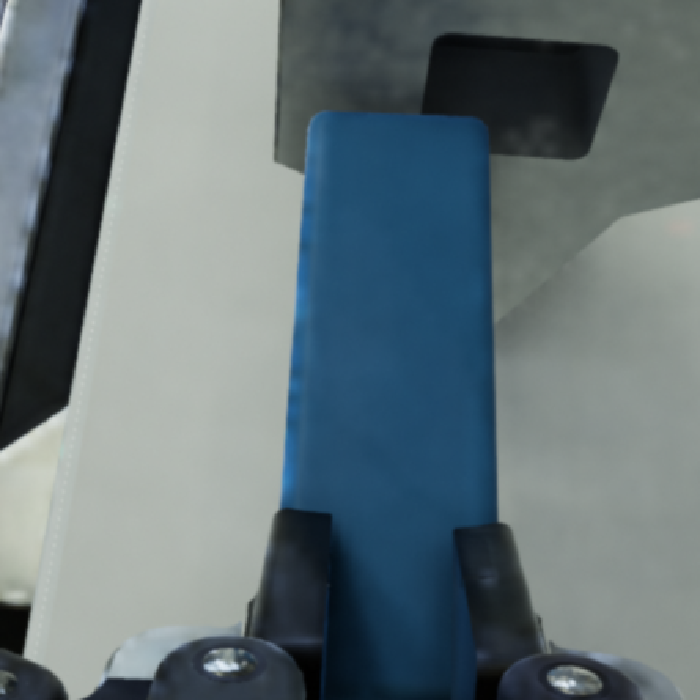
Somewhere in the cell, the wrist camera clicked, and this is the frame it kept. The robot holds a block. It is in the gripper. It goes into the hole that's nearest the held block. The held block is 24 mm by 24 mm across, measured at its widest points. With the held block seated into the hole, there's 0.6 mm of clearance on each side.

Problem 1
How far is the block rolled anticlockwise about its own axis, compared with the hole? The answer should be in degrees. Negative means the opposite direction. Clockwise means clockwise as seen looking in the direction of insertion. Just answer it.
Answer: 3
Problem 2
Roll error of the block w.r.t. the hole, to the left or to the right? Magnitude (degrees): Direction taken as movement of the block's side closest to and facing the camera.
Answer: 3° left
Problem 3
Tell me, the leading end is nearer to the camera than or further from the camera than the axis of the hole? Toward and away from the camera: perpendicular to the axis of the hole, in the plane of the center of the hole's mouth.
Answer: further
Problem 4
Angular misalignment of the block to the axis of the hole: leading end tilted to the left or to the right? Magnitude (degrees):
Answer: 0°
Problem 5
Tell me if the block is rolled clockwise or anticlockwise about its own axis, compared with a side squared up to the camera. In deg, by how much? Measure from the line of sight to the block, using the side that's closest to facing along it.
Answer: 1° clockwise
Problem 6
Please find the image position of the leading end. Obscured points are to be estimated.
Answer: [396, 161]
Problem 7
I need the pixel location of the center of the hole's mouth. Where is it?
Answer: [514, 99]
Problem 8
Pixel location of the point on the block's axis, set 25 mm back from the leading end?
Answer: [392, 316]
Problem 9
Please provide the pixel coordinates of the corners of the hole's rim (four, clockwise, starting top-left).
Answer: [434, 31], [622, 46], [586, 161], [415, 148]
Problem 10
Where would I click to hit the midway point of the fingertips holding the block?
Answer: [384, 605]
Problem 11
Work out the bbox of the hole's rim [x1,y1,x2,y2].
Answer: [415, 31, 622, 161]
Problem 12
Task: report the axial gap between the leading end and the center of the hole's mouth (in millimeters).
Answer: 8.2
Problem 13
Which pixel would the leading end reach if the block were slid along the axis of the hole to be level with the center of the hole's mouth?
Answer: [397, 115]
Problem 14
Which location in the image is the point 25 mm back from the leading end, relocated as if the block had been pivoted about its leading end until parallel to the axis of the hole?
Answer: [390, 315]
